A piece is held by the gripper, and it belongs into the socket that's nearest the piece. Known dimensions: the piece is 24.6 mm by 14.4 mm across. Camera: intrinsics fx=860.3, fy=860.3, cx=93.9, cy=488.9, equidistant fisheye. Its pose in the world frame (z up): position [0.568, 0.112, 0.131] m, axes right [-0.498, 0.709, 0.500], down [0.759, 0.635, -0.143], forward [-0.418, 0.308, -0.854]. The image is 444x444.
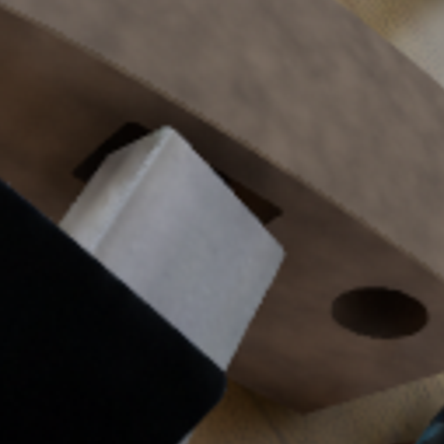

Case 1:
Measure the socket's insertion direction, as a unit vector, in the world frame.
[-0.93, -0.36, 0.00]
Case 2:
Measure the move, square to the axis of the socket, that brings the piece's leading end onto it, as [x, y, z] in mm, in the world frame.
[0.2, -0.5, -5.2]
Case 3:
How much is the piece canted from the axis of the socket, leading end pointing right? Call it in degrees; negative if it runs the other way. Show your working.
Leading end at [197, 203]
10 mm back along its center line: [165, 255]
If it were straight, that would be at [185, 263]
The difference has a component of 21.3 px left
At about 7.69 px/mm, that's 21.3 / 7.69 = 2.8 mm
Its tail end leans asin(2.8 / 10) = 16° that way, so its leading end points right
Answer: 16
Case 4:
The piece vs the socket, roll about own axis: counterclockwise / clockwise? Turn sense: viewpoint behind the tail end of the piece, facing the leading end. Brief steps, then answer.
Across its leading end, its midline runs from [136, 140] to [252, 262]
Matched to the socket, that would run from [129, 144] to [259, 260]
So it's rolled about 8° clockwise
Answer: clockwise
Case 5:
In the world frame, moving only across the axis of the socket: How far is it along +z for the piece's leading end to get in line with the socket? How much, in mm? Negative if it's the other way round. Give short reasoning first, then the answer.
Move right ≈ -3.0 mm, along [-0.32, 0.81, 0.49]
Move to the far side ≈ 4.2 mm, along [-0.18, 0.46, -0.87]
z: -3.0 × 0.49 + 4.2 × -0.87 = -5.1 mm
Answer: -5.1
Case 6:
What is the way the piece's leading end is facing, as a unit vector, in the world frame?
[-0.99, -0.11, 0.11]
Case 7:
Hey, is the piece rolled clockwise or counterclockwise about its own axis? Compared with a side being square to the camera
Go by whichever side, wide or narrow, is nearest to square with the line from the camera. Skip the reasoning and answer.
clockwise
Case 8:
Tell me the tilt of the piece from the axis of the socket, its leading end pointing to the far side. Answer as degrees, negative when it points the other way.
2
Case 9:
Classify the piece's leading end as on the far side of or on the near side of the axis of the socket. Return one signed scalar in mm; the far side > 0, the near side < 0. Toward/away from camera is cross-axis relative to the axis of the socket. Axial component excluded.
-4.2
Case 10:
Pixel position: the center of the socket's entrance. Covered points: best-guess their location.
[177, 191]
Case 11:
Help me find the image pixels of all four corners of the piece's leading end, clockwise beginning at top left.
[105, 155], [170, 123], [289, 254], [218, 271]
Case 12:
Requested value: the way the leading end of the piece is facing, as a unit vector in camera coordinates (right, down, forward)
[0.47, -0.84, 0.28]
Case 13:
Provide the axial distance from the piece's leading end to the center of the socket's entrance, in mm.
4.4 mm
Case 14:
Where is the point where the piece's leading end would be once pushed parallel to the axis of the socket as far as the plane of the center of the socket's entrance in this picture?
[201, 178]
